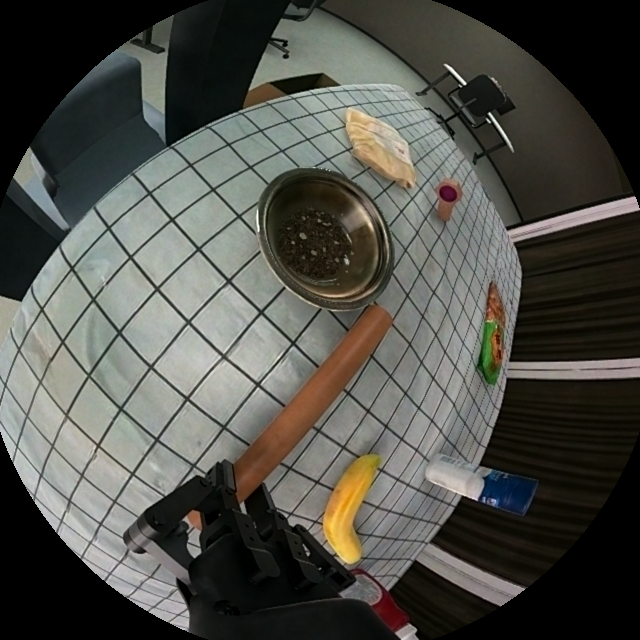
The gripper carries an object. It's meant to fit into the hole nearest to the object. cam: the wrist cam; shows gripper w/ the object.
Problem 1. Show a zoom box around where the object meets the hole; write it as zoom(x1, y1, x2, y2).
zoom(260, 150, 550, 440)
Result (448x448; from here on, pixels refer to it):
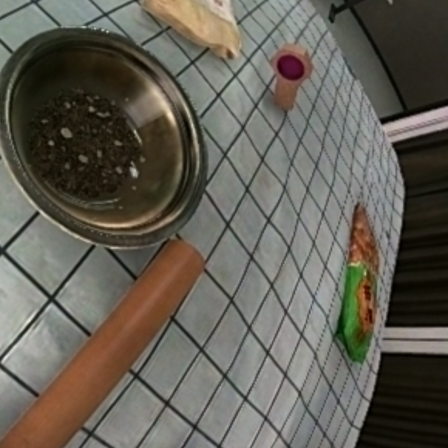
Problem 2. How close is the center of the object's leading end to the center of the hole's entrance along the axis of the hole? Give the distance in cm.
Unclear at this size: about 24.80 to 28.90 cm. A closer look would settle it.
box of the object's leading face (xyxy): [167, 238, 206, 271]
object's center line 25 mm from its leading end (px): [162, 287]
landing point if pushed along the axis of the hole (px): [283, 65]
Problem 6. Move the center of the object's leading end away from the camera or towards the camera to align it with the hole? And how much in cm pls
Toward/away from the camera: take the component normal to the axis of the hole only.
0.10 cm towards
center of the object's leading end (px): [186, 255]
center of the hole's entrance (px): [290, 67]
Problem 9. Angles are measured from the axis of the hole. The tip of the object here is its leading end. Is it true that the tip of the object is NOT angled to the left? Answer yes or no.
yes
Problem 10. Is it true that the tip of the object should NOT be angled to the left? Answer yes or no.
no
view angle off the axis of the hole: 26 degrees
